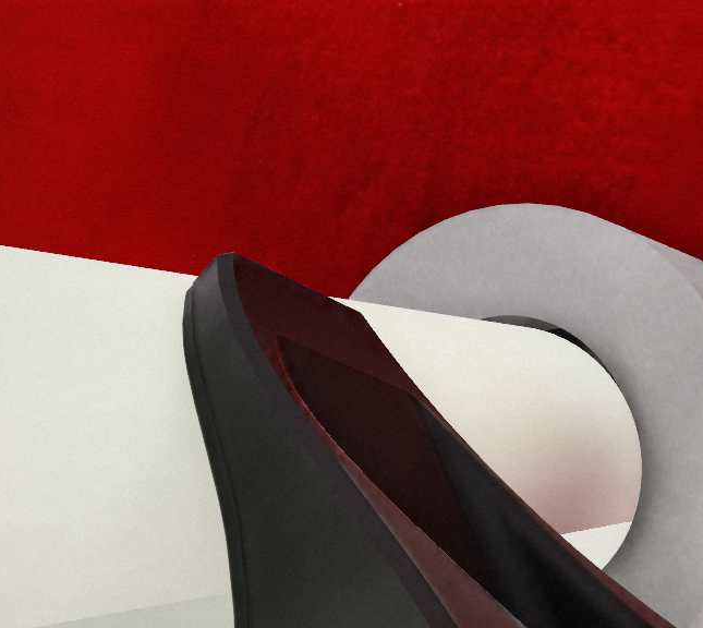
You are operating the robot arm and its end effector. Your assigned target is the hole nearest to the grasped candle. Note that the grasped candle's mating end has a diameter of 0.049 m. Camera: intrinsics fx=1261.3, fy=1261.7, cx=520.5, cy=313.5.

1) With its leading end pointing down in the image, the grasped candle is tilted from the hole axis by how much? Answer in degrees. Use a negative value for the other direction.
-1
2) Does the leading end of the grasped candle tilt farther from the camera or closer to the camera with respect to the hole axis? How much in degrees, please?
0°
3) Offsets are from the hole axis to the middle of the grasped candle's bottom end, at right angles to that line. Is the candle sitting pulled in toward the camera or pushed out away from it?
Pulled in toward the camera, 2.4 mm.
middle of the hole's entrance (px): (504, 453)
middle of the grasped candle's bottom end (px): (515, 464)
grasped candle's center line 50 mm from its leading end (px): (358, 473)
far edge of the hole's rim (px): (385, 456)
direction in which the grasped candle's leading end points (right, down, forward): [0.44, 0.08, 0.89]
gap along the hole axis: 0.4 mm
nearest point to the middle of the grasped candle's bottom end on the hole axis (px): (503, 453)
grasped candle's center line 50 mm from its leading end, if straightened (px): (357, 468)
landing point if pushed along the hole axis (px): (516, 464)
